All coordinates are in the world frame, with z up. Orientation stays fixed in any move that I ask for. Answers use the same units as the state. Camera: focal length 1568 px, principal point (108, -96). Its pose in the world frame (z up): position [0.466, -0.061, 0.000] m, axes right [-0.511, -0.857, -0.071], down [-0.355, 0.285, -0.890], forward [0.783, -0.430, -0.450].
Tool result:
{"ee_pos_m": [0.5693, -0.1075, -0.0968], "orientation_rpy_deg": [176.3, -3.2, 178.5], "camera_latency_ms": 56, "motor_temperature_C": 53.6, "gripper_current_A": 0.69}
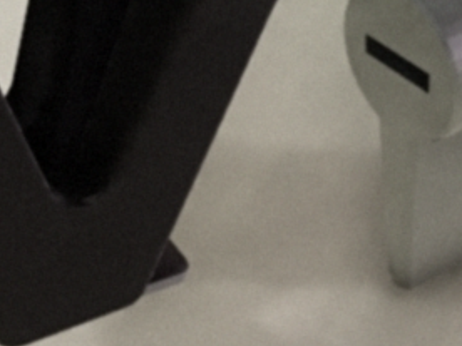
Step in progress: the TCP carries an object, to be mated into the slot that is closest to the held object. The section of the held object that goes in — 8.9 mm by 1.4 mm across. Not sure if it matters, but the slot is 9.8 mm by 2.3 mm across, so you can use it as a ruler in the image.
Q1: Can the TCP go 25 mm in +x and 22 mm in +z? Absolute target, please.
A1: [0.5943, -0.1075, -0.0748]
